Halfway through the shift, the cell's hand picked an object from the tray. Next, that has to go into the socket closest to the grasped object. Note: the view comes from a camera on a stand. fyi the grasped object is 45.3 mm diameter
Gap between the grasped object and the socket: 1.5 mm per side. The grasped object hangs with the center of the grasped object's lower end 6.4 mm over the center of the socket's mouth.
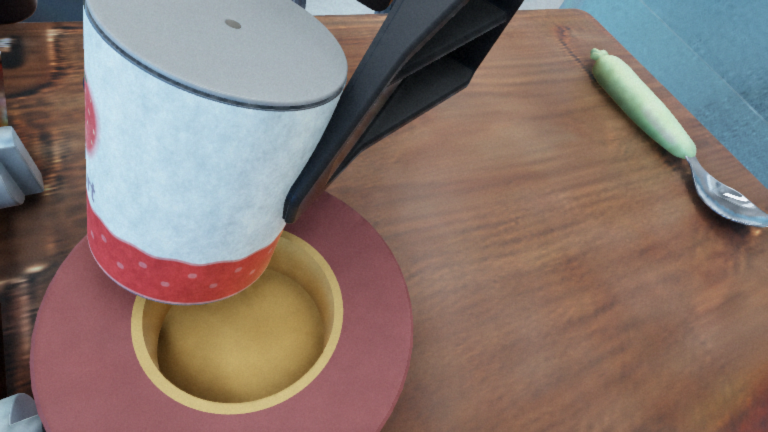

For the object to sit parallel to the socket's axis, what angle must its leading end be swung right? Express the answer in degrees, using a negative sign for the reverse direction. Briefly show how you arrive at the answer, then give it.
Leading end at (188, 233)
50 mm back along its center line: (222, 76)
If it were straight, that would be at (158, 85)
The difference has a component of 64.6 px right
At about 5.72 px/mm, that's 64.6 / 5.72 = 11.3 mm
Its top leans asin(11.3 / 50) = 13° that way, so its leading end points left
Answer: +13
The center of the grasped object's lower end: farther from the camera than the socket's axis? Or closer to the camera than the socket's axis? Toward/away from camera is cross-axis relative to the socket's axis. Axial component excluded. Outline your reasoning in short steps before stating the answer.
Leading end at (188, 233), socket at (244, 307)
Gap along the axis ≈ 6.4 mm
Pushed straight in, it lands at (190, 245)
Its miss has a component of 69.0 px farther from the camera
Scale that way ≈ 3.26 px/mm
Offset = 69.0 / 3.26 = 21.2 mm
Answer: Farther
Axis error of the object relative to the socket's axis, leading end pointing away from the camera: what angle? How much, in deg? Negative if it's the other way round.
-5
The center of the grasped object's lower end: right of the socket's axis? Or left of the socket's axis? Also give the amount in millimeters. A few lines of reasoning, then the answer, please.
Leading end at (188, 233), socket at (244, 307)
Gap along the axis ≈ 6.4 mm
Pushed straight in, it lands at (190, 245)
Its miss has a component of 45.0 px left
Scale that way ≈ 3.93 px/mm
Offset = 45.0 / 3.93 = 11.5 mm
Answer: 11.5 mm left
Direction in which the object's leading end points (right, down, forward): [-0.41, 0.64, 0.64]
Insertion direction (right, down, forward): [-0.24, 0.56, 0.79]
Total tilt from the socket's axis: 14°
